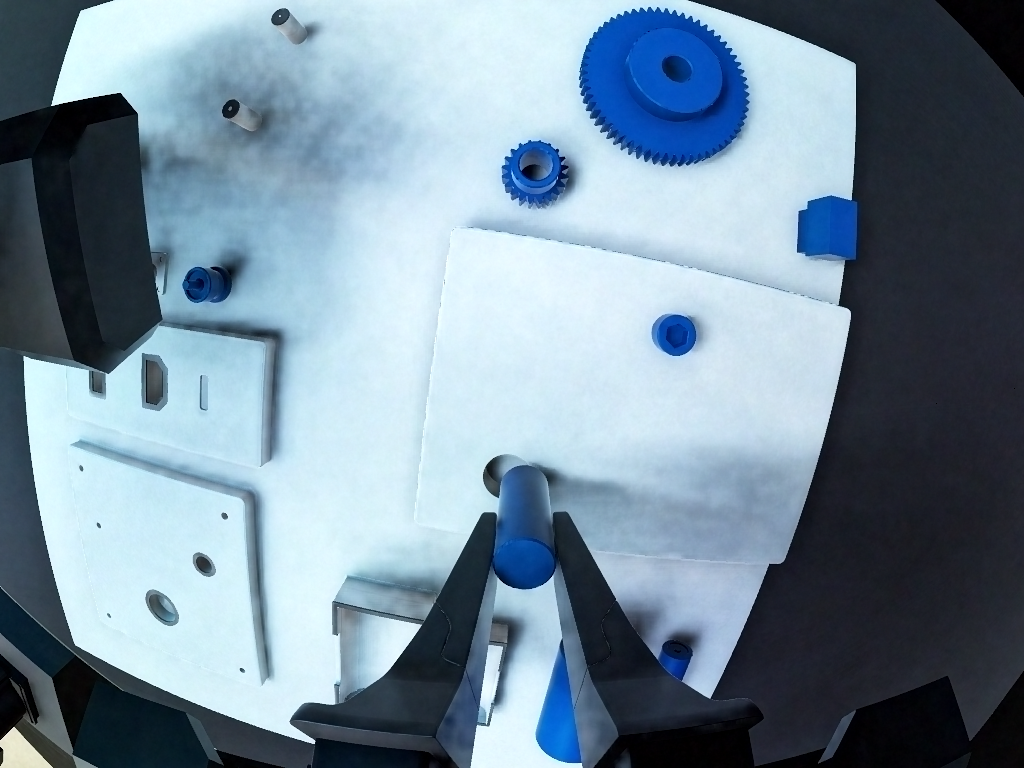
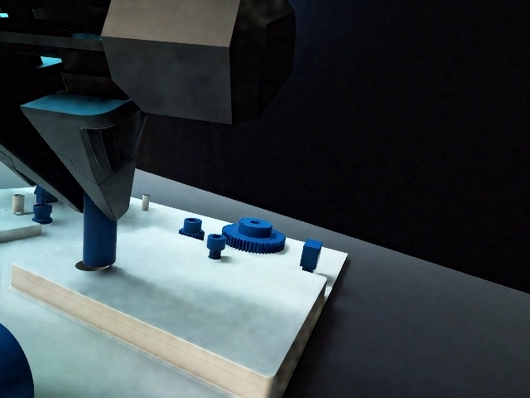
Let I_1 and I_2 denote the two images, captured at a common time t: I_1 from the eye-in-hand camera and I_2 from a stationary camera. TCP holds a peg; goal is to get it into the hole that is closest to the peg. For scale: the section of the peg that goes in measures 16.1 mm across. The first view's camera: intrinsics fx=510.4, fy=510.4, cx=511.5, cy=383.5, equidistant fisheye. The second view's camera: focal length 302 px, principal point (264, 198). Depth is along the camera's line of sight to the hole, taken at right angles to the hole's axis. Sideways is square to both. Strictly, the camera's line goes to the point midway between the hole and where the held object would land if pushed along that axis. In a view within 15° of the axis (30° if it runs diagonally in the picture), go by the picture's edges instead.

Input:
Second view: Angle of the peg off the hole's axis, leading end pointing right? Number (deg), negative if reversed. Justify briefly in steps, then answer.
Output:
Leading end at (99, 261)
20 mm back along its center line: (100, 226)
If it were straight, that would be at (101, 226)
The difference has a component of 1.1 px left
At about 2.11 px/mm, that's 1.1 / 2.11 = 0.5 mm
Its back end leans asin(0.5 / 20) = 1° that way, so its leading end points right
So: +1

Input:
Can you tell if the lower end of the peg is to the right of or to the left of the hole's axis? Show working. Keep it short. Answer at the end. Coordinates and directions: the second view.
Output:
Leading end at (99, 261), hole at (92, 264)
Gap along the axis ≈ 3.7 mm
Pushed straight in, it lands at (99, 268)
Its miss has a component of 6.5 px right
Scale that way ≈ 2.06 px/mm
Offset = 6.5 / 2.06 = 3.2 mm
So: right

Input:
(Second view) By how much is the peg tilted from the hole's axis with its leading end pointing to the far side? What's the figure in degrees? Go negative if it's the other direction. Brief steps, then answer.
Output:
Leading end at (99, 261)
20 mm back along its center line: (100, 226)
If it were straight, that would be at (101, 226)
The difference has a component of 0.3 px to the near side
At about 0.55 px/mm, that's 0.3 / 0.55 = 0.5 mm
Its back end leans asin(0.5 / 20) = 1° that way, so its leading end points to the far side
So: +1

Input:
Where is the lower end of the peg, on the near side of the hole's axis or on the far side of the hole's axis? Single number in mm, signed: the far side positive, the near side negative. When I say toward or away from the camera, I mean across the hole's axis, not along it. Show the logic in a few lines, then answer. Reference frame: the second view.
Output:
The second view: leading end at (99, 261), hole at (92, 264)
The first view: leading end at (524, 486), hole at (507, 477)
Let g be the gap along the axis, d the offset away from the second view's camera, and s the offset to the right in the second view
s ≈ 3.2 mm
In the second view it looks 1.4 mm out along the axis: 0.92 g + 0.39 d = 1.4
In the first view it looks 2.7 mm out along the axis: 0.36 g - 0.67 d - 0.65 s = 2.7
Solving: g = 3.7 mm, d = -5.1 mm
So: -5.1
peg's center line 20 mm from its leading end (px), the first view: (524, 513)
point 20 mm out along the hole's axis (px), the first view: (506, 500)
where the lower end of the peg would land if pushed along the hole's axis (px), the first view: (524, 482)
